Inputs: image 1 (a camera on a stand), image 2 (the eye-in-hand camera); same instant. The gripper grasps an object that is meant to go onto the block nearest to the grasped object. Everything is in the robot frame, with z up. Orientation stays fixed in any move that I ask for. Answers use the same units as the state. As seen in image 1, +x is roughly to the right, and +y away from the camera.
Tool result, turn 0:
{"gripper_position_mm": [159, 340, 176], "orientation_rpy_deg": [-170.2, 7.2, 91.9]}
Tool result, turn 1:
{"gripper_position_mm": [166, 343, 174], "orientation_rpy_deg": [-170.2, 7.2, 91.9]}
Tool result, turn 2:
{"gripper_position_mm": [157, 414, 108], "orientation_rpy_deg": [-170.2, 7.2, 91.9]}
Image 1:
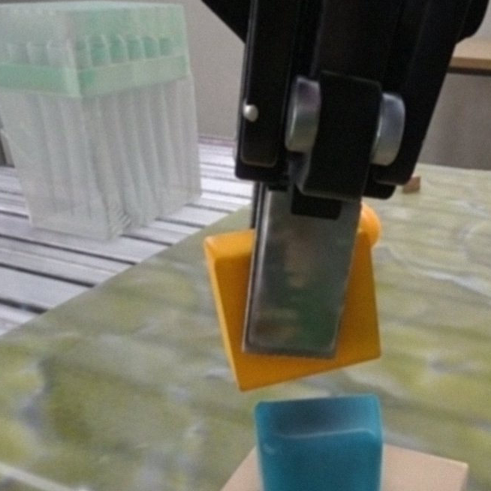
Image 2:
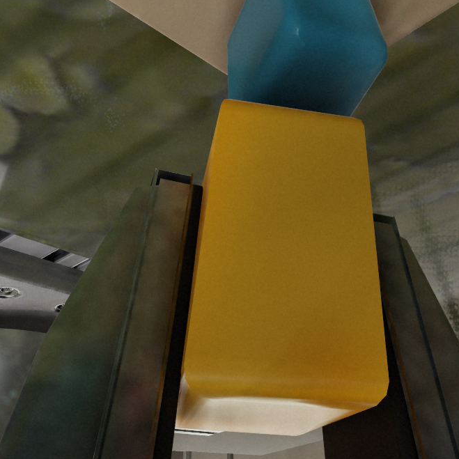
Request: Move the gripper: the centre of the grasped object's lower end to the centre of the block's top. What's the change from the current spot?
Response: [3, -8, -11]

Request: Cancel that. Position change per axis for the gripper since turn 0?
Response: [-2, 74, -68]

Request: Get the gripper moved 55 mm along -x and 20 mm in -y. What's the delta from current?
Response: [-55, -20, 0]
